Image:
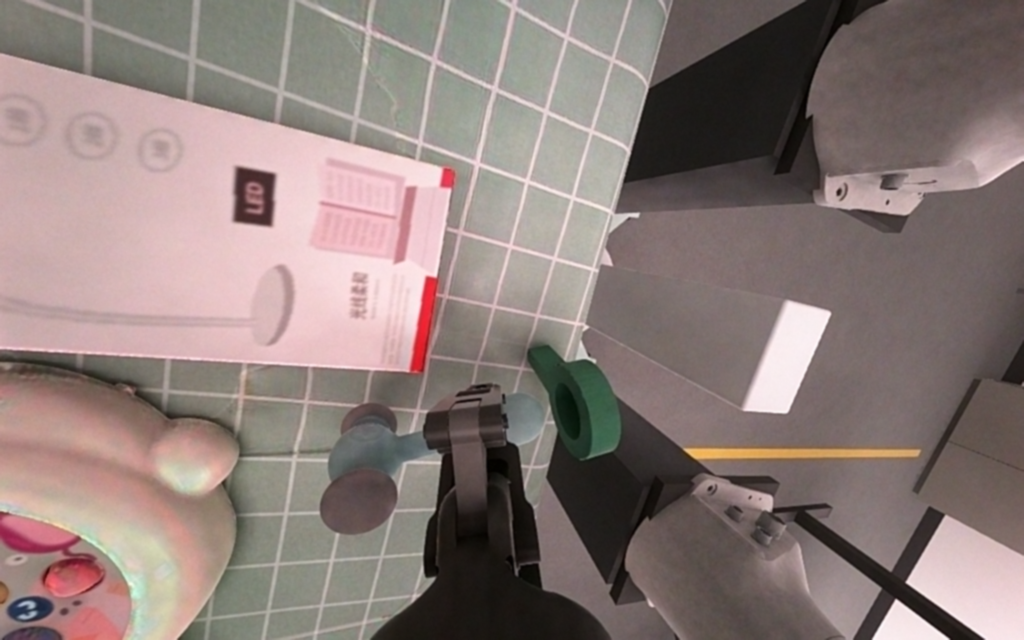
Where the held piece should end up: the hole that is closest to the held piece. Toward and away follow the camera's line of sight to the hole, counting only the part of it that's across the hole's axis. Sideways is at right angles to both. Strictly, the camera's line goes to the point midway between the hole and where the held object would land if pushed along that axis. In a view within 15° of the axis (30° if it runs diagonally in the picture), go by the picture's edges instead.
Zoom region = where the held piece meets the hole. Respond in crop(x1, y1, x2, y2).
crop(360, 240, 630, 510)
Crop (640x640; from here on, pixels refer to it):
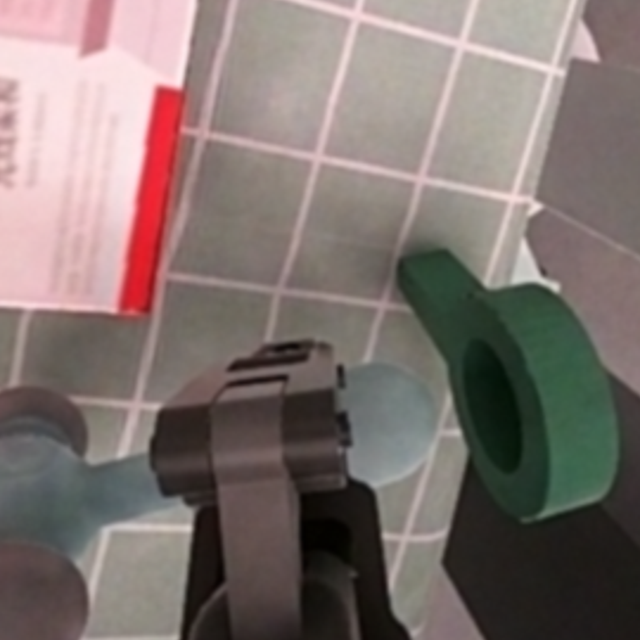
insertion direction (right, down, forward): [0.95, -0.16, 0.27]
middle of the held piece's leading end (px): (434, 406)
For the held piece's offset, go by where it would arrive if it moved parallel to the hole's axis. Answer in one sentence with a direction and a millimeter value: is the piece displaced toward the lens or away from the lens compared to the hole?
It is displaced 4.6 mm away from the lens.
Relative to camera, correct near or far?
Near
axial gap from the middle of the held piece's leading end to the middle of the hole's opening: 14.1 mm
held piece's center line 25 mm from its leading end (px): (348, 428)
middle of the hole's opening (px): (490, 404)
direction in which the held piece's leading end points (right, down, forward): [0.95, -0.16, 0.28]
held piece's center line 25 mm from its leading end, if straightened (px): (348, 427)
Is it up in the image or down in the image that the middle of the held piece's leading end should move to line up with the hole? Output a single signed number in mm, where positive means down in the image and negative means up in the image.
3.2
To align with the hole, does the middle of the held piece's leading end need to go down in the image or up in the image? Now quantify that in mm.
3.2 mm down
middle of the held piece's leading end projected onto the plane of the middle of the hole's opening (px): (481, 394)
